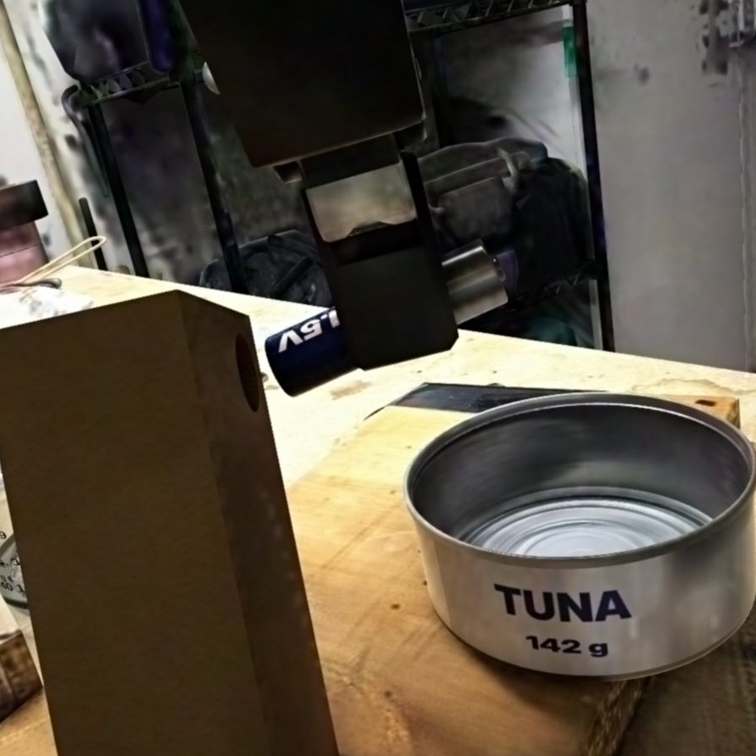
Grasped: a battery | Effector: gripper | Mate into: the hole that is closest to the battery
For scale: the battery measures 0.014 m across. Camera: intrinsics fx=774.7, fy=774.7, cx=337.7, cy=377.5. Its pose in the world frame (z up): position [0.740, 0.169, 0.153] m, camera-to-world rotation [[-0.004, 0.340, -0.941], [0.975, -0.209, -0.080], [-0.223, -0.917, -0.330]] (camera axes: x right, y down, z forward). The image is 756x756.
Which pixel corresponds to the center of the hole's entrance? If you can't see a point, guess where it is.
(247, 372)
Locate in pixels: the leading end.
(279, 368)
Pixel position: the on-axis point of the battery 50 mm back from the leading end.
(499, 267)
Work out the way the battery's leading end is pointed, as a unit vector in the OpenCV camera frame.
[-0.89, 0.40, 0.20]
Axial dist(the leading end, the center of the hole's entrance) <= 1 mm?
No
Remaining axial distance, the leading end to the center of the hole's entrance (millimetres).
5 mm
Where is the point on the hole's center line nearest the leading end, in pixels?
(273, 367)
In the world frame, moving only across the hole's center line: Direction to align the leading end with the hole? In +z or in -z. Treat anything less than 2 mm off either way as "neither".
+z
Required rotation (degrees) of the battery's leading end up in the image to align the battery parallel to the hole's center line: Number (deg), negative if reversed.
12.3
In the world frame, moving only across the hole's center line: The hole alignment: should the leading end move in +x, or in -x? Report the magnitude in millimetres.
+x, 7 mm
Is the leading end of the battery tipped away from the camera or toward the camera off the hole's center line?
Away
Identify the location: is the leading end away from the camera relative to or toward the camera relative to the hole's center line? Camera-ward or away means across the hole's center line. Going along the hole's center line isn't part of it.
Away
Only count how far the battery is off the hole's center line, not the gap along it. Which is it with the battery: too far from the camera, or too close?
Too far from the camera, 7 mm.
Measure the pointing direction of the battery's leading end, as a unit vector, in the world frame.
[-0.05, -0.97, -0.23]
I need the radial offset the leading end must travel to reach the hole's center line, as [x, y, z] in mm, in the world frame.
[6.8, -0.1, 2.7]
